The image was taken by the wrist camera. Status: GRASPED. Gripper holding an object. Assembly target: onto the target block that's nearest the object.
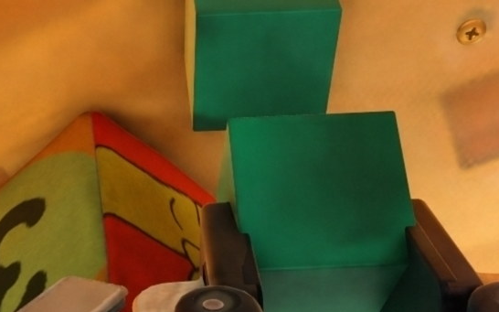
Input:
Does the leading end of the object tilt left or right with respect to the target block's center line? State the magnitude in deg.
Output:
right, 5°
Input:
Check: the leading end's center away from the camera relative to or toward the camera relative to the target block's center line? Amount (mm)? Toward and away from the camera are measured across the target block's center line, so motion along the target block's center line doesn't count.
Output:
0 mm
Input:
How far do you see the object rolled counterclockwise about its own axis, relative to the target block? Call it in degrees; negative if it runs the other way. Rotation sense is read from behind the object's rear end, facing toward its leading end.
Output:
0
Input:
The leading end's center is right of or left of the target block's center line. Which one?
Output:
right
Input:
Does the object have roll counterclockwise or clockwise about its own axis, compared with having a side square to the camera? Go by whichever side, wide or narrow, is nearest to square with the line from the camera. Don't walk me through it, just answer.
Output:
clockwise
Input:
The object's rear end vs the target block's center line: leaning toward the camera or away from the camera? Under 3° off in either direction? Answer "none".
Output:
away
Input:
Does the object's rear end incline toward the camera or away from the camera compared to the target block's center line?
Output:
away
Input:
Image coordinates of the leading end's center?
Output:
[298, 156]
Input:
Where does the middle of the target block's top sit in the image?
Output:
[263, 74]
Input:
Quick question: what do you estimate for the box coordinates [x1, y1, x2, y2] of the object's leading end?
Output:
[215, 109, 395, 196]
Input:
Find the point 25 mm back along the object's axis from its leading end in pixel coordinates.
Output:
[314, 278]
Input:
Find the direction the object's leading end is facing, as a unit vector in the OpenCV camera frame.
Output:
[-0.05, -0.93, 0.38]
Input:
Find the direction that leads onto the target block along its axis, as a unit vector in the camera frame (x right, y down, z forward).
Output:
[-0.03, -0.74, 0.68]
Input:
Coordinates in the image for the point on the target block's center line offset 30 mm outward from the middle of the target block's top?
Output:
[283, 166]
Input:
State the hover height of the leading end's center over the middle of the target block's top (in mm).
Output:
28 mm
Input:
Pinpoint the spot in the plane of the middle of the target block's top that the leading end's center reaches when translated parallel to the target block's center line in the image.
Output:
[278, 69]
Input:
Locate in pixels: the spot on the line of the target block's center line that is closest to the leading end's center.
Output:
[282, 160]
